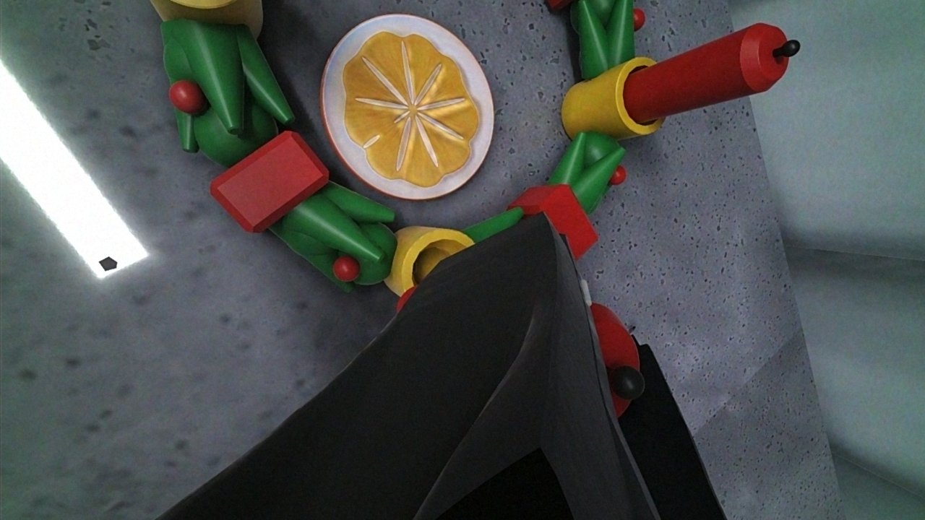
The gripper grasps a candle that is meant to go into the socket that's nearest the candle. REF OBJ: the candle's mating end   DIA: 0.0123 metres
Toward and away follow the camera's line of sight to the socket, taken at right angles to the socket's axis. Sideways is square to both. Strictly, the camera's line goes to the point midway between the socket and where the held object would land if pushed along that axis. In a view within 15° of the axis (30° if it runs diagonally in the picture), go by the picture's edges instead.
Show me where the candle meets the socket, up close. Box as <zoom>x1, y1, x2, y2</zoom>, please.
<zoom>280, 210, 500, 430</zoom>
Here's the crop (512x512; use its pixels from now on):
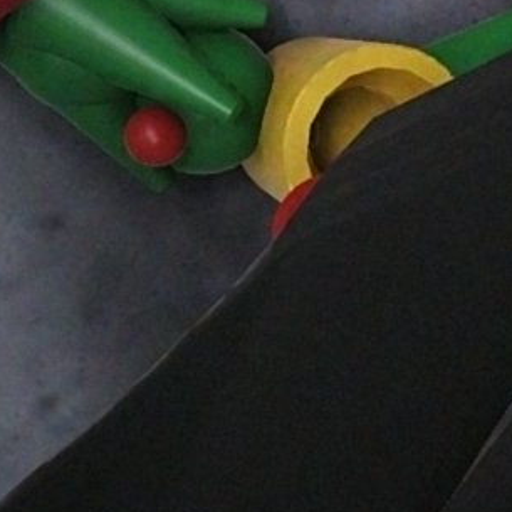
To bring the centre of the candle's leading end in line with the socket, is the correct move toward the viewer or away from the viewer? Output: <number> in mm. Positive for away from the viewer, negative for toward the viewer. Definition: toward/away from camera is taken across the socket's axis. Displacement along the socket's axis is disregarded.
4.2
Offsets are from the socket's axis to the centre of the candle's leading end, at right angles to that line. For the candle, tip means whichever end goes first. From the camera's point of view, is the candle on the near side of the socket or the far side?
The near side.
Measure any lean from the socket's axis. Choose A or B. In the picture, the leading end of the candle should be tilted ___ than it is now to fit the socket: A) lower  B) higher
B
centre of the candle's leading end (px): (322, 230)
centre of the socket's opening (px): (384, 147)
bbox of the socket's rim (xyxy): [307, 67, 456, 226]
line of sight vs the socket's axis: 23°
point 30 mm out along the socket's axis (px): (509, 194)
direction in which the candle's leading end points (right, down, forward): [-0.45, -0.02, 0.89]
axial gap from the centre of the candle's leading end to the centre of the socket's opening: 5.4 mm
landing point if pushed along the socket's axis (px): (307, 220)
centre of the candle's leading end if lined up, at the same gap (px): (402, 154)
